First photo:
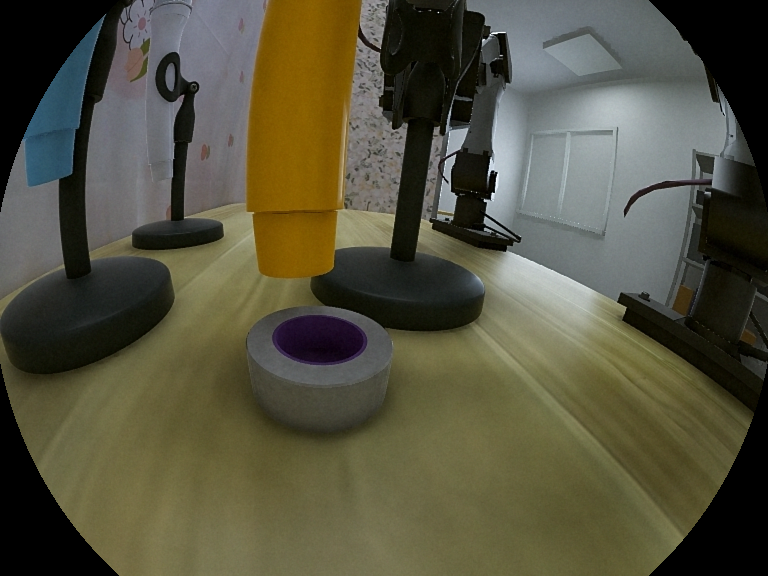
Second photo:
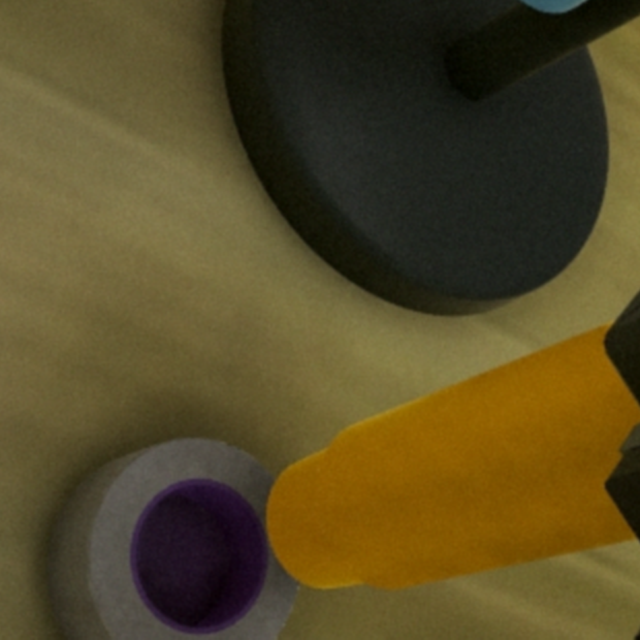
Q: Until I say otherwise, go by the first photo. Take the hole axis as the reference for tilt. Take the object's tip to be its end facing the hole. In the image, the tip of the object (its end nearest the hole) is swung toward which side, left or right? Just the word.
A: right

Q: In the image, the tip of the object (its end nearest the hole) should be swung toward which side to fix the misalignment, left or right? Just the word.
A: left

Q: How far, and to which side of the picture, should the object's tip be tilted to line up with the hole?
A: 5° to the left

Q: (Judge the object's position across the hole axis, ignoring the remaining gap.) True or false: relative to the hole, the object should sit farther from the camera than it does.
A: False

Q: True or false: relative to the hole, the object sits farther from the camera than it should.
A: True

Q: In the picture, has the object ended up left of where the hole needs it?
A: Yes

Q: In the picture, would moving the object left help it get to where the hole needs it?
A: No

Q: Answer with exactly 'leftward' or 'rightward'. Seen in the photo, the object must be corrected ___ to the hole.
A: rightward

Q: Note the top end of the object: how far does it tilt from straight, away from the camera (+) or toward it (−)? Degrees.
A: 4°

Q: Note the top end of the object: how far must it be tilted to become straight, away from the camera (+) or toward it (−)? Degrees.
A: -4°
